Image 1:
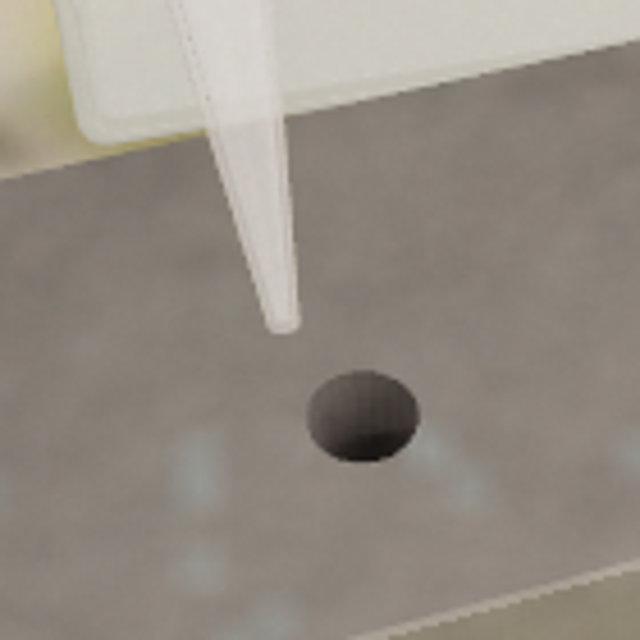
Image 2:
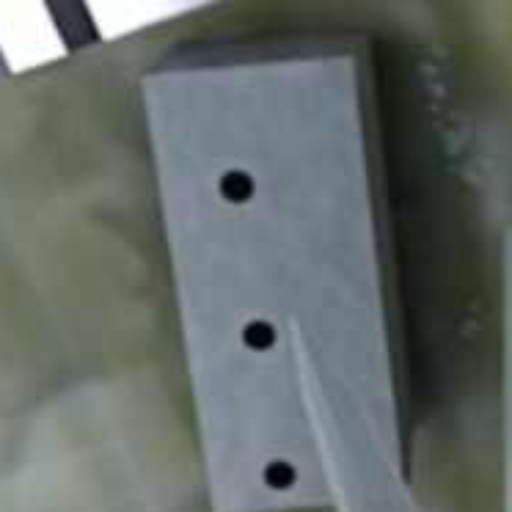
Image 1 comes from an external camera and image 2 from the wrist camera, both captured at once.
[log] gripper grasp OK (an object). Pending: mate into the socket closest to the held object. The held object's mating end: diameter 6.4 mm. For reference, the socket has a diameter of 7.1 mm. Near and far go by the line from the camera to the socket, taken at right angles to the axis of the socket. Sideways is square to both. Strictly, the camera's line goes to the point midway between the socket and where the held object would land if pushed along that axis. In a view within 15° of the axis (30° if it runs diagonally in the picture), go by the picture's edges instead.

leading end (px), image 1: x=284, y=324
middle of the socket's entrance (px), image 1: x=362, y=416
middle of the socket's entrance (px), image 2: x=259, y=335
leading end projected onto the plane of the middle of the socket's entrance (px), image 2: x=297, y=319
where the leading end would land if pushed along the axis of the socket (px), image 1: x=284, y=328
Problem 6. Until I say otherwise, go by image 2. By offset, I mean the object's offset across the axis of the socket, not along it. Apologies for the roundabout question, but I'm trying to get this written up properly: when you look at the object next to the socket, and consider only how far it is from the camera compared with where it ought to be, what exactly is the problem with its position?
It's too close to the camera
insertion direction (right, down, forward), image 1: [-0.04, 0.62, 0.78]
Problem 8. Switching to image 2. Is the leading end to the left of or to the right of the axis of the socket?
right
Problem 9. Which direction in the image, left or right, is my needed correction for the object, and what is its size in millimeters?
Left, 6 mm
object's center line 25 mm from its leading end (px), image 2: x=316, y=367
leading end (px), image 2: x=296, y=320
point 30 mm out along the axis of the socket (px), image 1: x=353, y=85
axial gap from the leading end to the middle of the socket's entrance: 0 mm
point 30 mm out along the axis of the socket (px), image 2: x=230, y=408
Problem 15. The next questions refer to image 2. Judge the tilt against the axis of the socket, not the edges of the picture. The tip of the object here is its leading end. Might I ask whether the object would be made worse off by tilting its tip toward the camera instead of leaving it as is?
No
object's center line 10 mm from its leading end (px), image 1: x=259, y=195
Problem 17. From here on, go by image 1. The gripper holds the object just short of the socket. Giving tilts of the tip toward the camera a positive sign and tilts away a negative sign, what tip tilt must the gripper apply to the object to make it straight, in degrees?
-16°
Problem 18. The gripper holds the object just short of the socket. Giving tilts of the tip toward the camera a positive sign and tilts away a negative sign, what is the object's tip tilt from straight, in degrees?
+16°
